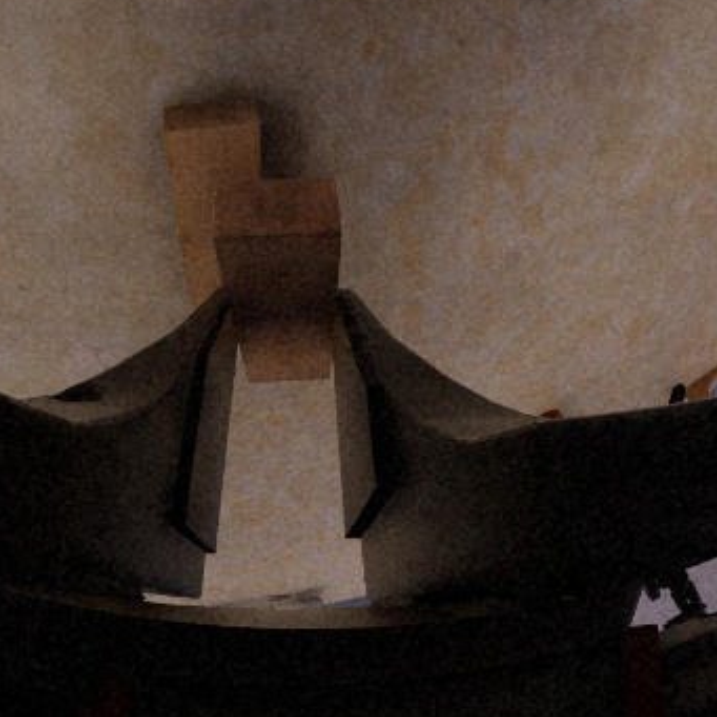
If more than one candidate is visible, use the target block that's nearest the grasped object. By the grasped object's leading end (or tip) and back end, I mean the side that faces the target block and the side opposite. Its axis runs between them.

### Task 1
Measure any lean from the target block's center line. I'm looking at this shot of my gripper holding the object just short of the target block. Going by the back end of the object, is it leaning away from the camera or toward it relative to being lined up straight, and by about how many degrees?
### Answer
Away from the camera, 12°
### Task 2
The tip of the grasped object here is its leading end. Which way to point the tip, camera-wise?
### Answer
Away from the camera.
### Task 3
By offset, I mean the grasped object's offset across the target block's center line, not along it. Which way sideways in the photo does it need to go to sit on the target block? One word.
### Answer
left
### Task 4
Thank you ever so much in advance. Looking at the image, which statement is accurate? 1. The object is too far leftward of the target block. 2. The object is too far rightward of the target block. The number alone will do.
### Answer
2
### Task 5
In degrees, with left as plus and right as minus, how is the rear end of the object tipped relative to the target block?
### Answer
+11°
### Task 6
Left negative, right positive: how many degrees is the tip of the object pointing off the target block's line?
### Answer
11°
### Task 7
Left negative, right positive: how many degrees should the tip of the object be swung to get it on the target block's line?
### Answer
-11°
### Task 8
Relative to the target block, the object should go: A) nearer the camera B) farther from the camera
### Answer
B
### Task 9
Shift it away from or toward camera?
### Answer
Away
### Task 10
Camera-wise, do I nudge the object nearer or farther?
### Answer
farther
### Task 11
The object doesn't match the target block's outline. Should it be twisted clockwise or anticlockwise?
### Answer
clockwise
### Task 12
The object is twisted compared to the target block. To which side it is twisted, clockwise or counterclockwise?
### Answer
Counterclockwise
